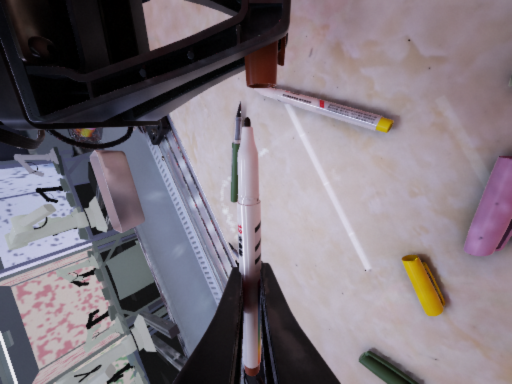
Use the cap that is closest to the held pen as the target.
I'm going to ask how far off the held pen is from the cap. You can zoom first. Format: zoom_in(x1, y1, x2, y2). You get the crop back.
zoom_in(160, 50, 320, 210)
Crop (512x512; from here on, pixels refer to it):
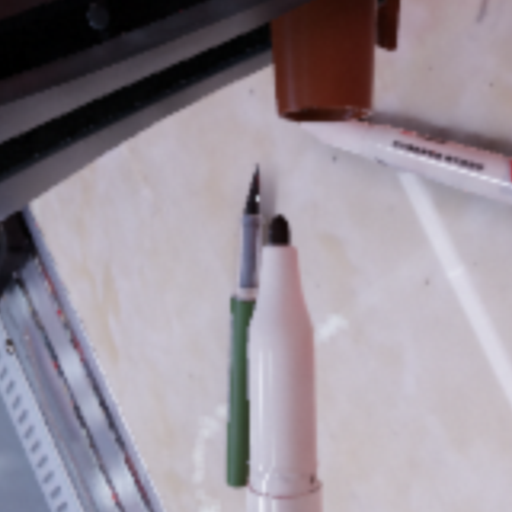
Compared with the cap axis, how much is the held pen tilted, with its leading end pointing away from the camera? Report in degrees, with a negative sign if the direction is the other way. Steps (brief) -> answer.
Leading end at (279, 214)
30 mm back along its center line: (284, 463)
If it were straight, that would be at (287, 460)
The difference has a component of 2.3 px toward the camera
At about 2.63 px/mm, that's 2.3 / 2.63 = 0.9 mm
Its rear end leans asin(0.9 / 30) = 2° that way, so its leading end points away from the camera
Answer: 2
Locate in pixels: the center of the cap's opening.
(324, 115)
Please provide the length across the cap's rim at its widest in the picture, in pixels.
83
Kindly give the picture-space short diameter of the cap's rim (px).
14
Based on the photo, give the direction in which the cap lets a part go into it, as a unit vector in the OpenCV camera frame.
[-0.02, -0.94, -0.33]
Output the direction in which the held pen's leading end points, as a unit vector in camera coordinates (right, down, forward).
[-0.01, -0.95, -0.30]
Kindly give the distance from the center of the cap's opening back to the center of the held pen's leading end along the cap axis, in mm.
10.3
